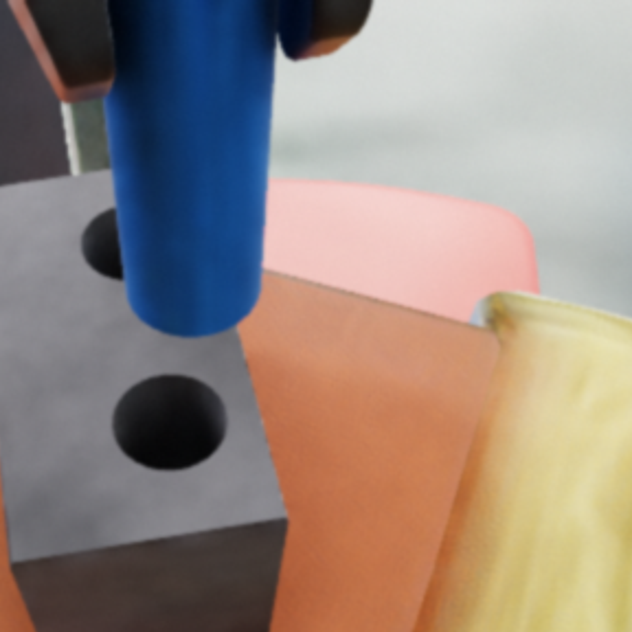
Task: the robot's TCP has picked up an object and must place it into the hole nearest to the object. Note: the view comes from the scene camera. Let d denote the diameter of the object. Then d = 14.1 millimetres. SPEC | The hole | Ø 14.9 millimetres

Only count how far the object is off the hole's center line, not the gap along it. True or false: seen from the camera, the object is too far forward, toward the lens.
True

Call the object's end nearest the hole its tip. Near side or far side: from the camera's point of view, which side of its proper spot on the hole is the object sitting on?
Near side

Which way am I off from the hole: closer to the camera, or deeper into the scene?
Closer to the camera.

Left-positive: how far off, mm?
-3.2 mm

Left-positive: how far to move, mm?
3.2 mm

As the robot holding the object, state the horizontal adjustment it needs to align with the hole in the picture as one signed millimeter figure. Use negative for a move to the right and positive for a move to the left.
+3.2 mm
